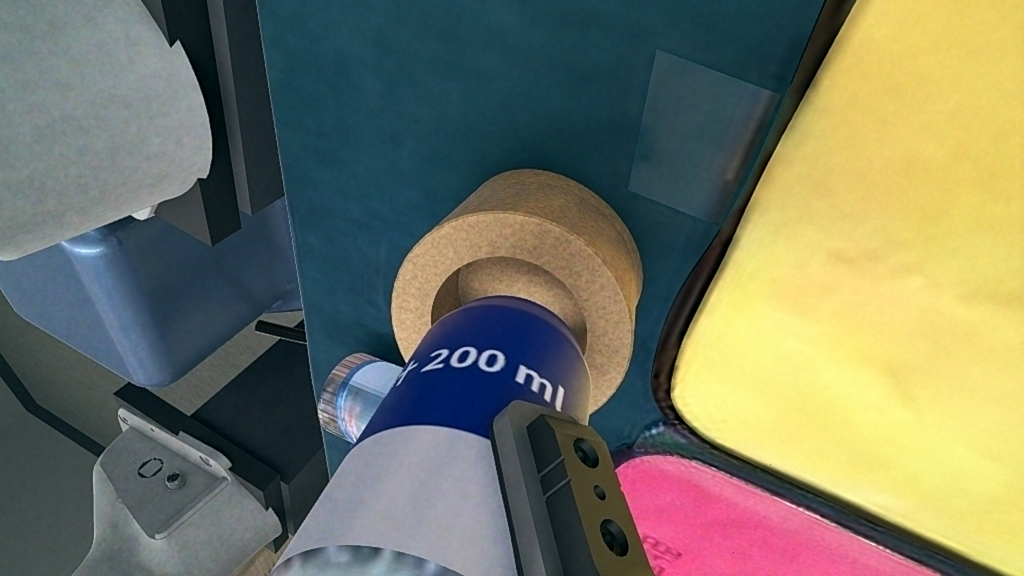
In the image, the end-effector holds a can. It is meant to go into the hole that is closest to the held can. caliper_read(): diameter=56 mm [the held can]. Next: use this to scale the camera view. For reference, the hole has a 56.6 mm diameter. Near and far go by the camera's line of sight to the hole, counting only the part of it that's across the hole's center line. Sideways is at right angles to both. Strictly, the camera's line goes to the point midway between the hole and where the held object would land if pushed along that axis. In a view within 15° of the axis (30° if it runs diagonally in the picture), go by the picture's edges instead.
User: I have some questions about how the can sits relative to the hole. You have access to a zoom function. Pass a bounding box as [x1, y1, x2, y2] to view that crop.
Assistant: [300, 136, 740, 576]
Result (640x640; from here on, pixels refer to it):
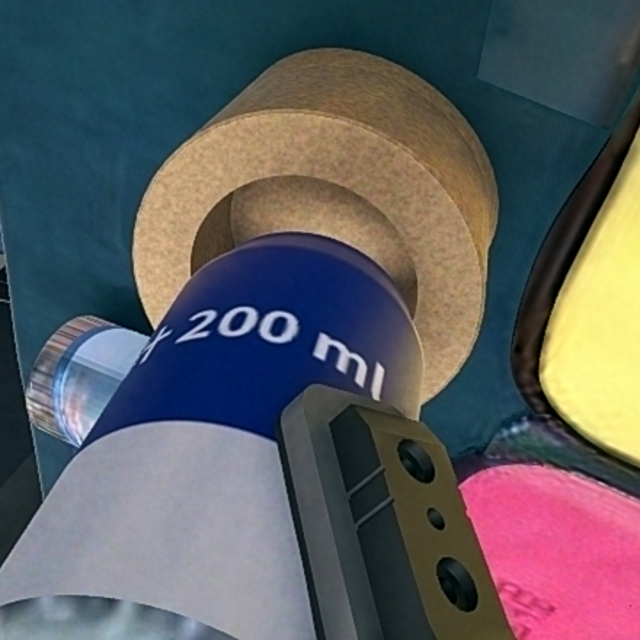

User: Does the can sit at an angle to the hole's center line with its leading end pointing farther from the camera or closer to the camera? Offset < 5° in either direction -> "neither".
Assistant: neither

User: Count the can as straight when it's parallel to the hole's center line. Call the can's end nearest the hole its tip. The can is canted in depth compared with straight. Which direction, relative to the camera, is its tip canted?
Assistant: Toward the camera

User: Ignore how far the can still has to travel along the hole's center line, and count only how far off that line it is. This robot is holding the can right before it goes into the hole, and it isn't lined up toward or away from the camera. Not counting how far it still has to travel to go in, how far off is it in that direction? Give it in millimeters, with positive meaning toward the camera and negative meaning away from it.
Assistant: -1.2 mm

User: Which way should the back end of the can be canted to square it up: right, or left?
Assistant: It should be canted left.

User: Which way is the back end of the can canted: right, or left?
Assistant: It's canted right.
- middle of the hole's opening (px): (300, 284)
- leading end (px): (304, 327)
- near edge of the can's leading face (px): (344, 242)
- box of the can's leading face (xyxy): [201, 232, 412, 412]
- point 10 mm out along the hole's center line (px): (290, 304)
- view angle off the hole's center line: 31°
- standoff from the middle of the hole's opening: 14.4 mm
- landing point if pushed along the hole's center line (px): (317, 296)
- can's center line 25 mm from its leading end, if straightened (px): (276, 391)
